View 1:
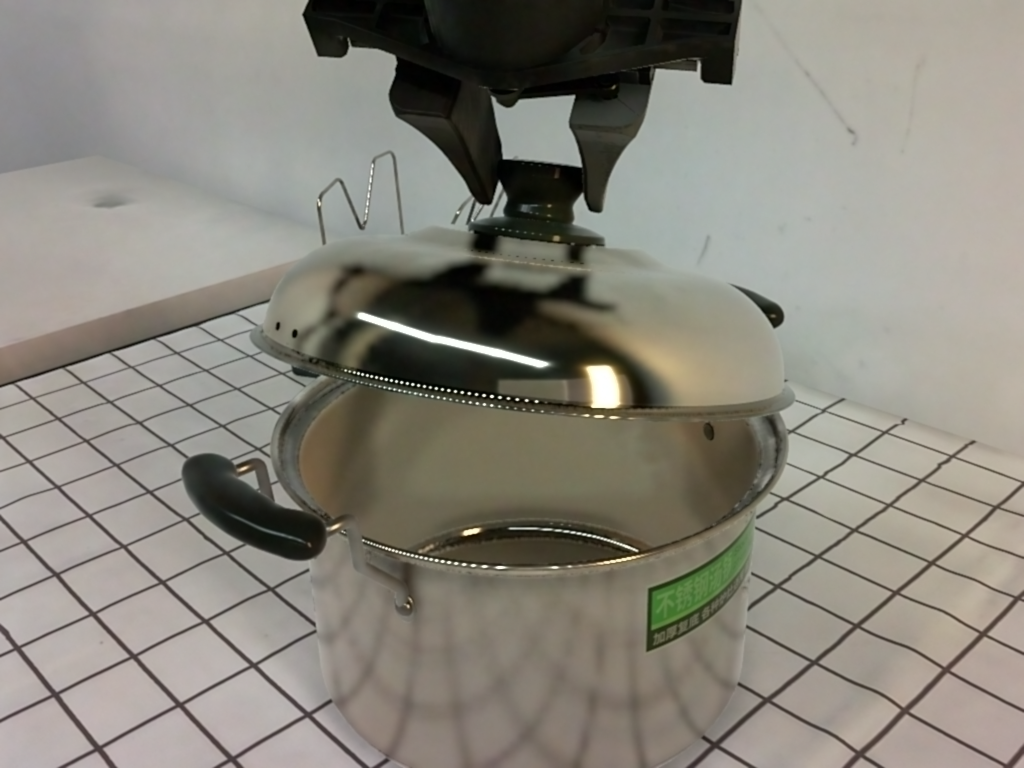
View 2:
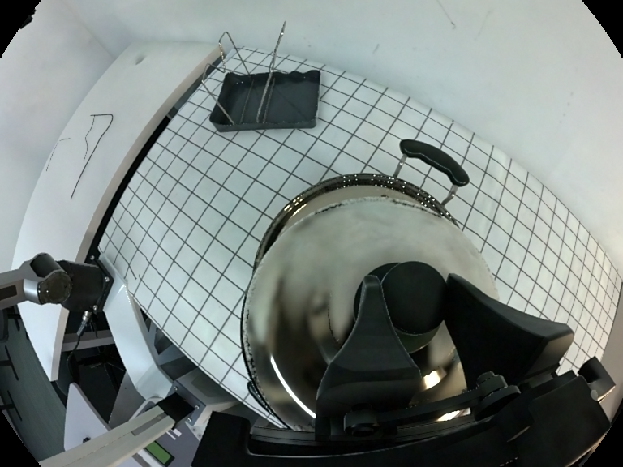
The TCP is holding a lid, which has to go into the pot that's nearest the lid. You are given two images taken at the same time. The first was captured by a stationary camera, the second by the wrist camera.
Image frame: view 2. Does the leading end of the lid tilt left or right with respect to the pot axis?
left
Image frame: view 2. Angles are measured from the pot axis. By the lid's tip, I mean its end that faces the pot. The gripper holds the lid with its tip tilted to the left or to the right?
The tip is tilted to the left.
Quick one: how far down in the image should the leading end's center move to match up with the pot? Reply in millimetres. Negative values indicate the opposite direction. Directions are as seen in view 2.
-27.4
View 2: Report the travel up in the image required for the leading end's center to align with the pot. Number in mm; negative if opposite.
27.4
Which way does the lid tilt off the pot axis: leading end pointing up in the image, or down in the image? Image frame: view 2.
down
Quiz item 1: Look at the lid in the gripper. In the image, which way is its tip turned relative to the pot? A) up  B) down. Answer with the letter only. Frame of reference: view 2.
B
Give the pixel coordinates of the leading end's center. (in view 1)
[522, 358]
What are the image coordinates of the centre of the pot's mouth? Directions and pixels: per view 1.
[528, 419]
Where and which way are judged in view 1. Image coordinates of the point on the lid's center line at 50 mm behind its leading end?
[537, 235]
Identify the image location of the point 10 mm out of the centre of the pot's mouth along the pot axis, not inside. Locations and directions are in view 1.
[528, 399]
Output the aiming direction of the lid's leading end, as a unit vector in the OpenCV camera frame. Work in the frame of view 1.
[-0.11, 0.98, 0.18]
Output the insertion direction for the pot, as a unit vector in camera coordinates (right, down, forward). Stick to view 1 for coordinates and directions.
[0.02, 0.90, 0.43]
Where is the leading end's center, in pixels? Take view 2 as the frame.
[381, 320]
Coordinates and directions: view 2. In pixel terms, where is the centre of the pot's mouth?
[369, 285]
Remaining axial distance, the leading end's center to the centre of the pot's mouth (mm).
42.0 mm
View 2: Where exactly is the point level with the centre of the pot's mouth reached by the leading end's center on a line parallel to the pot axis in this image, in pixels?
[373, 314]
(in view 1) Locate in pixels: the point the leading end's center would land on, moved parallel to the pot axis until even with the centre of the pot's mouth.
[524, 449]
